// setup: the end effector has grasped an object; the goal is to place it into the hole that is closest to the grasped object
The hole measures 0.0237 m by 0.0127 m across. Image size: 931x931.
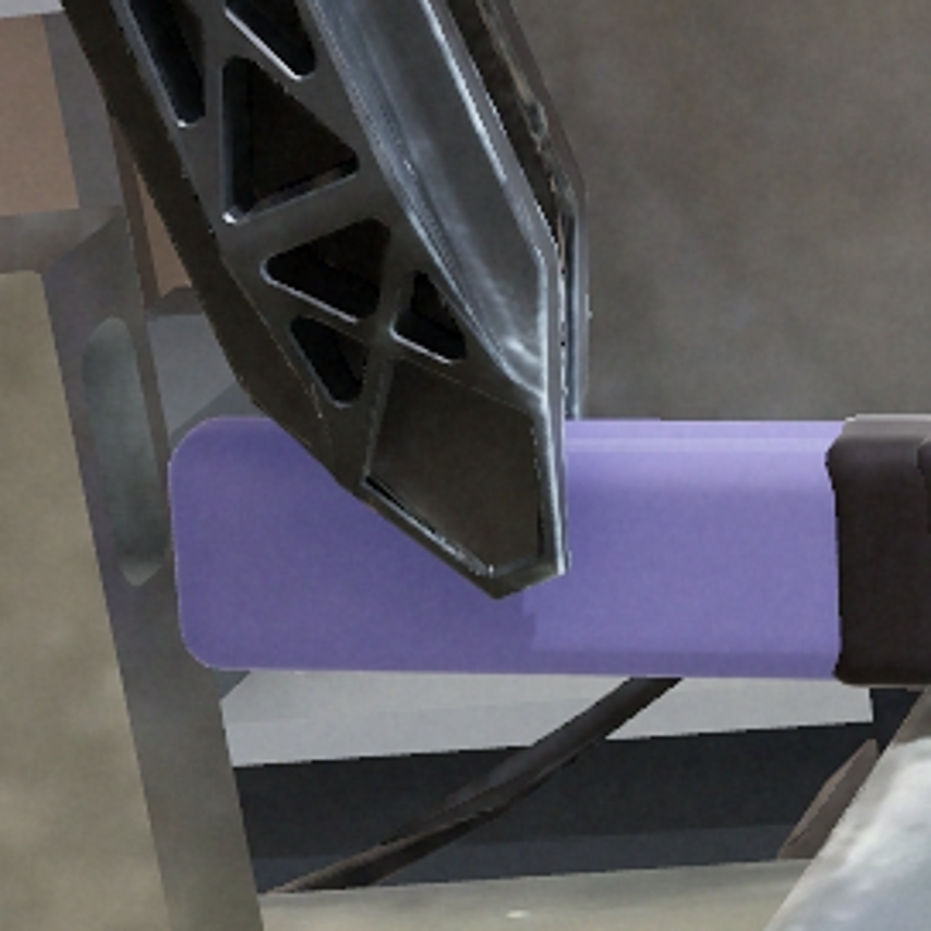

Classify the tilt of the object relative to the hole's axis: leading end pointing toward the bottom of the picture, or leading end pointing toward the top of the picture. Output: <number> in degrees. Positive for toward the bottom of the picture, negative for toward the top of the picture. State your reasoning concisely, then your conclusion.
Leading end at [180, 543]
50 mm back along its center line: [742, 550]
If it were straight, that would be at [726, 502]
The difference has a component of 50.3 px toward the bottom of the picture
At about 11.69 px/mm, that's 50.3 / 11.69 = 4.3 mm
Its back end leans asin(4.3 / 50) = 5° that way, so its leading end points toward the top of the picture
=> -5
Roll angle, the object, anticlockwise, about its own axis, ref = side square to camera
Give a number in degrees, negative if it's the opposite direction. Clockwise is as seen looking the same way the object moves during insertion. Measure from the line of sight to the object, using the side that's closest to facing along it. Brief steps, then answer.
Across its leading end, its midline runs from [171, 433] to [188, 650]
Square to the camera, that would run from [181, 428] to [178, 658]
So it's rolled about 19° anticlockwise
=> 19
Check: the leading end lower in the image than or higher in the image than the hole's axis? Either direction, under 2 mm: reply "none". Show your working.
Leading end at [180, 543], hole at [125, 451]
Gap along the axis ≈ 6.6 mm
Pushed straight in, it lands at [110, 548]
Its miss has a component of 95.4 px toward the bottom of the picture
Scale that way ≈ 11.29 px/mm
Offset = 95.4 / 11.29 = 8.4 mm
=> lower
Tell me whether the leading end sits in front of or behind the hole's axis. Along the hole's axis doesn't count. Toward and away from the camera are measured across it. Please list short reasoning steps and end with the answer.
Leading end at [180, 543], hole at [125, 451]
Gap along the axis ≈ 6.6 mm
Pushed straight in, it lands at [110, 548]
Its miss has a component of 22.6 px toward the viewer
Scale that way ≈ 4.33 px/mm
Offset = 22.6 / 4.33 = 5.2 mm
=> in front
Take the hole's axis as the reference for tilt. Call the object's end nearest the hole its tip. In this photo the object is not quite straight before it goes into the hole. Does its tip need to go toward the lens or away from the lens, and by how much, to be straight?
Away from the lens, 7°
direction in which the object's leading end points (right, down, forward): [-0.98, -0.01, 0.17]
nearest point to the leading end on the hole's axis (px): [194, 445]
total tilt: 8°
